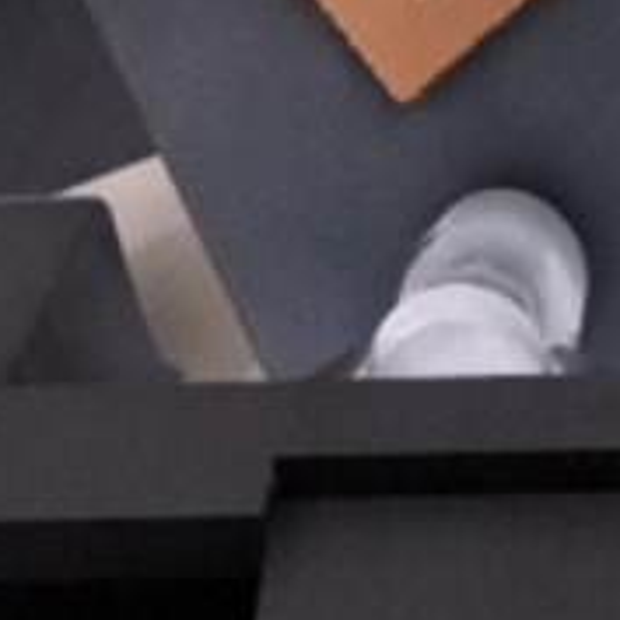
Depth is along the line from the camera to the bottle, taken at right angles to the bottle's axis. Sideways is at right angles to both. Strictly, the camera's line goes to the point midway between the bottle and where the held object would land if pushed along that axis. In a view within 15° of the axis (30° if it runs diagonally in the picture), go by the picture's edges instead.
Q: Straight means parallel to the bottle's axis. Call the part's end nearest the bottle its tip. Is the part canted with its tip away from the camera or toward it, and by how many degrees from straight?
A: Tip toward the camera, 6°
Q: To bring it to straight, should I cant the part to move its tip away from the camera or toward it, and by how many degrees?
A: Tip away from the camera, 6°
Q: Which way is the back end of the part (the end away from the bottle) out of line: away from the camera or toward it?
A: Away from the camera
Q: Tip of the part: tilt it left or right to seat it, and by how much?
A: Right by 14°
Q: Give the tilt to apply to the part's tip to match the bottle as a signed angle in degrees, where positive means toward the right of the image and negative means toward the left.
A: +14°
